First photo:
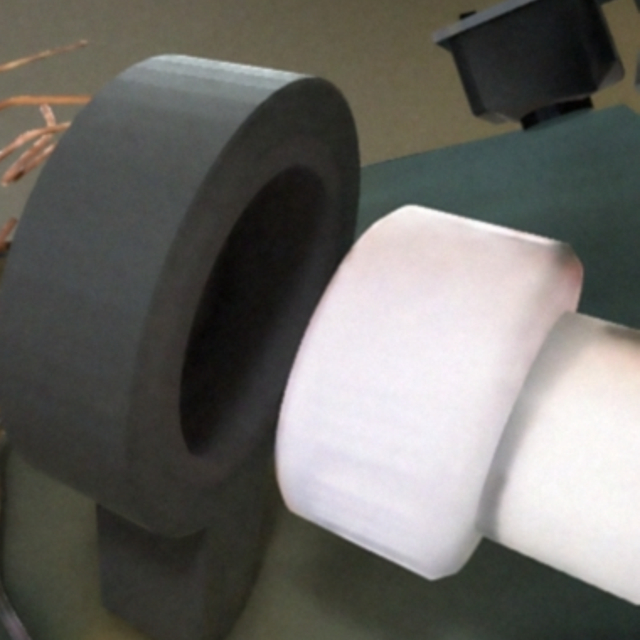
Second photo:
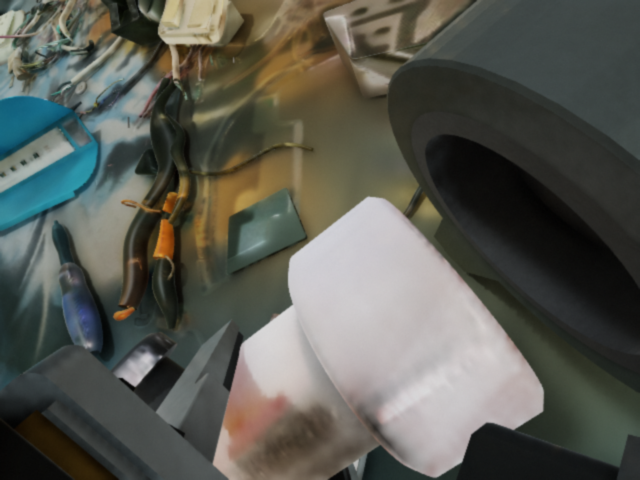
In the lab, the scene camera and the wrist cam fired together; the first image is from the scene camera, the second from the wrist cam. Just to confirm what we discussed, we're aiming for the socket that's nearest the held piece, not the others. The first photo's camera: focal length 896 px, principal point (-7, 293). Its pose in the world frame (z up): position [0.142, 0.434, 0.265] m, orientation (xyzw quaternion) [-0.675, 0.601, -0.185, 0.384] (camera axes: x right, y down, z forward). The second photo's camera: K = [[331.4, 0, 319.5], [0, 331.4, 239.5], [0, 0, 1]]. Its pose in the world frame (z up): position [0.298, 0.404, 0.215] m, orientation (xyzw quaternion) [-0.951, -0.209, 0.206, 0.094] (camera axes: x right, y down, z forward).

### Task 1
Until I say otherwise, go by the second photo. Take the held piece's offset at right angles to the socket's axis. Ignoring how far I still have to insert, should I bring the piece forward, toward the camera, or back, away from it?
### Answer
I should bring it forward.

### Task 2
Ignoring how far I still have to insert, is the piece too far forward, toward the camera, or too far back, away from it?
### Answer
It's too far back.

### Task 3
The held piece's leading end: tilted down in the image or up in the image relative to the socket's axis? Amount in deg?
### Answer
1.4° down
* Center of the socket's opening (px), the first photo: (261, 318)
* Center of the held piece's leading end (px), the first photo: (347, 359)
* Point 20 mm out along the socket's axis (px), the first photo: (344, 345)
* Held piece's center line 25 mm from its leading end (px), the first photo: (464, 401)
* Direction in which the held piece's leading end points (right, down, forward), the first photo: [-0.73, -0.31, 0.60]
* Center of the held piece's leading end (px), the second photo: (450, 286)
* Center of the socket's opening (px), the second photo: (512, 240)
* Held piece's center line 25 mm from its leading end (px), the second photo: (383, 334)
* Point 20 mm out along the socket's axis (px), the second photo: (454, 283)
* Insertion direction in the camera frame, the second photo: [0.77, -0.63, -0.12]
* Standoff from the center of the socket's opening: 21.1 mm
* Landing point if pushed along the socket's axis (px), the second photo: (509, 242)
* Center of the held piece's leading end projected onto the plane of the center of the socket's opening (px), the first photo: (260, 329)

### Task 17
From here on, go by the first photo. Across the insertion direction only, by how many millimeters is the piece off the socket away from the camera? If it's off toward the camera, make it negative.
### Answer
+2.2 mm

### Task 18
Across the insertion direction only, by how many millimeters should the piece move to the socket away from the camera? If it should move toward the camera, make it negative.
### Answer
-2.2 mm

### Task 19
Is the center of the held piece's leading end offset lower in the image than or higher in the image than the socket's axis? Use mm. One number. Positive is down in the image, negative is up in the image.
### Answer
2.5
